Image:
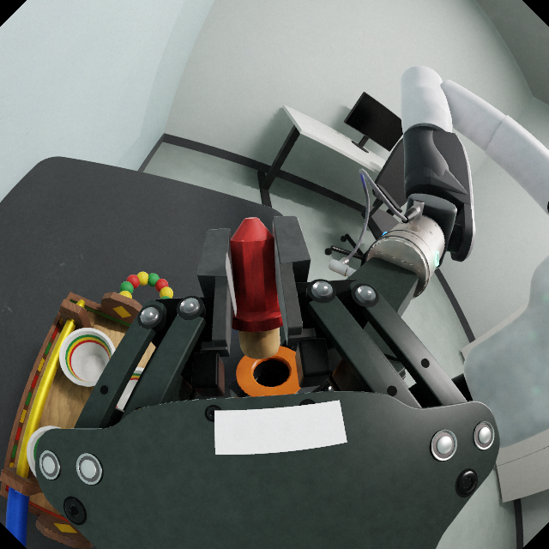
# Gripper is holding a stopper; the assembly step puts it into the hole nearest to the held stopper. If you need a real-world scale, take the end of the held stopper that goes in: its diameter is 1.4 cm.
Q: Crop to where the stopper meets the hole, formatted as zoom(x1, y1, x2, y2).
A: zoom(150, 200, 380, 430)
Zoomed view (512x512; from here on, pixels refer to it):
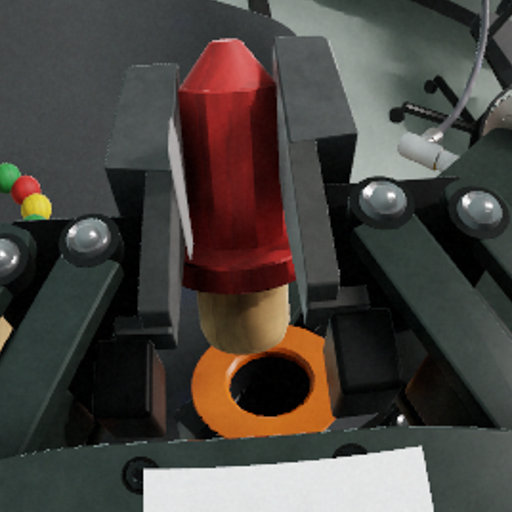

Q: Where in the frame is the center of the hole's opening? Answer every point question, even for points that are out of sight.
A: [269, 380]

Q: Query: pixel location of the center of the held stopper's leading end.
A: [245, 333]

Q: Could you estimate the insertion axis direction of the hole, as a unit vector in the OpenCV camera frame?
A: [0.04, 0.85, 0.53]

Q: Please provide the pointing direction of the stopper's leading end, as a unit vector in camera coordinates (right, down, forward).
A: [0.04, 0.95, 0.29]

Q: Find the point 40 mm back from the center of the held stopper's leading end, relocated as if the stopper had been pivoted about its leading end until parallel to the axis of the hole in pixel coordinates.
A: [221, 104]

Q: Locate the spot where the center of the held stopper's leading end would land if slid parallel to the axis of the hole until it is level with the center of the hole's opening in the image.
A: [251, 382]

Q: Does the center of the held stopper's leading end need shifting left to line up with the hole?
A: No

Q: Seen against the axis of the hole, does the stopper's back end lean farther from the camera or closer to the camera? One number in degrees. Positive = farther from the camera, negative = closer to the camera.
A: 15

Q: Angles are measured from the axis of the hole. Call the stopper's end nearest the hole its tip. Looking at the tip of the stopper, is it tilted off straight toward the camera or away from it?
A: Toward
